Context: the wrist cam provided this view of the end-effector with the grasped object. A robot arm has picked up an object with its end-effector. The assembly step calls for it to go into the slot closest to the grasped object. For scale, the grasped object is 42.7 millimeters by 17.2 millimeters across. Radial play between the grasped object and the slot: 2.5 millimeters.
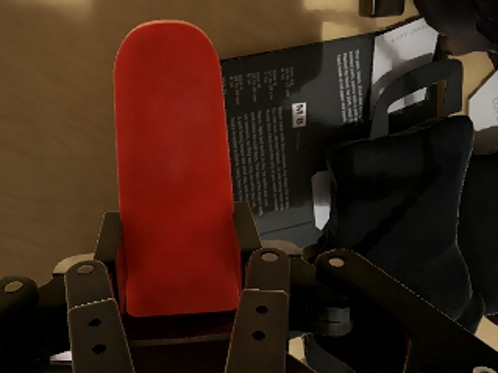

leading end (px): (183, 300)
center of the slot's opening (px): (184, 315)
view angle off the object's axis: 54°
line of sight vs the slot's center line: 53°
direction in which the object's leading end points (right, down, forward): [0.04, 0.95, 0.32]
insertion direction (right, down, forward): [0.03, 0.95, 0.31]
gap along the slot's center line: 4.8 mm
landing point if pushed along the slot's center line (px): (183, 310)

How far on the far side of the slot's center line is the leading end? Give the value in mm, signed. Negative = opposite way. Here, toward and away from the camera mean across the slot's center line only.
3.1

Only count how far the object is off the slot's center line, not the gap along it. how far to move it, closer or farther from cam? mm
closer, 3.1 mm

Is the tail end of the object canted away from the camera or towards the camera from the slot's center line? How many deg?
0°

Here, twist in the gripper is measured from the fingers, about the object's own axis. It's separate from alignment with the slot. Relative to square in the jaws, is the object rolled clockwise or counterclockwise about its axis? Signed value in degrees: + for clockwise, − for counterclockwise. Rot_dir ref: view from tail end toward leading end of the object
1

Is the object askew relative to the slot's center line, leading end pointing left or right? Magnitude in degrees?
0°

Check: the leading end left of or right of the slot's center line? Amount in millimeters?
left, 0.2 mm

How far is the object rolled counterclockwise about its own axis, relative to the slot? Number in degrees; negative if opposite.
-18

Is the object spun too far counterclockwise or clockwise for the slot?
Clockwise
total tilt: 1°
